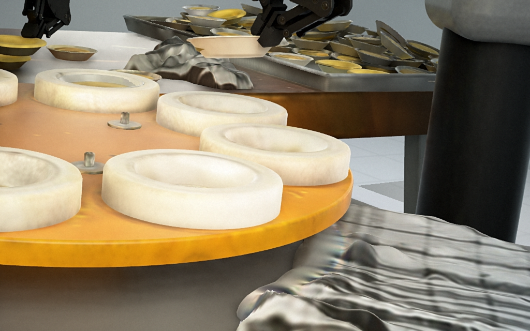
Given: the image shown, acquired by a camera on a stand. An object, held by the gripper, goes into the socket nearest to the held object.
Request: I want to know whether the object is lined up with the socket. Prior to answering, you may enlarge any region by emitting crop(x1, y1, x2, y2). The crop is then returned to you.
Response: crop(130, 0, 300, 170)
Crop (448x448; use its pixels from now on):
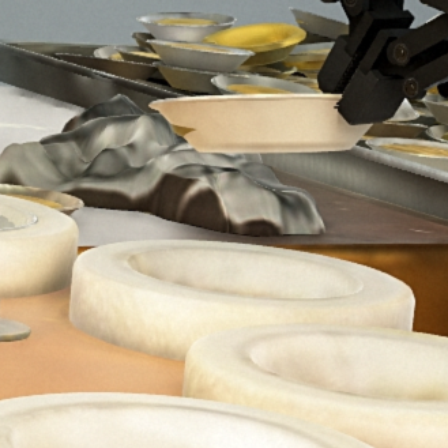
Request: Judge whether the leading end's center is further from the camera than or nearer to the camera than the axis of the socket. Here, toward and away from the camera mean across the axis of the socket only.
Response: Further
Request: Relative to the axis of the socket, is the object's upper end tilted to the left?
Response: Yes
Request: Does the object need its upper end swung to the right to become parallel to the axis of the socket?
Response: Yes
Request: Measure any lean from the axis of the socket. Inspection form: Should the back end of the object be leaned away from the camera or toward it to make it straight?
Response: The back end should be leaned 8.9° toward the camera.
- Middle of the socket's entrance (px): [245, 274]
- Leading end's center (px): [274, 150]
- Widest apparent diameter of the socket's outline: 230 px
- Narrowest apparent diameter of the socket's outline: 39 px
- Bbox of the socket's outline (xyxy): [131, 252, 359, 298]
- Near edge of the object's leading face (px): [273, 147]
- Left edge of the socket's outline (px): [129, 262]
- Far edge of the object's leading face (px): [275, 153]
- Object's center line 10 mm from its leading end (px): [273, 117]
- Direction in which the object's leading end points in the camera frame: [0.02, 1.00, 0.08]
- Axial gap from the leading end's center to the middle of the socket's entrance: 37 mm
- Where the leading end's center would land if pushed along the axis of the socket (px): [261, 271]
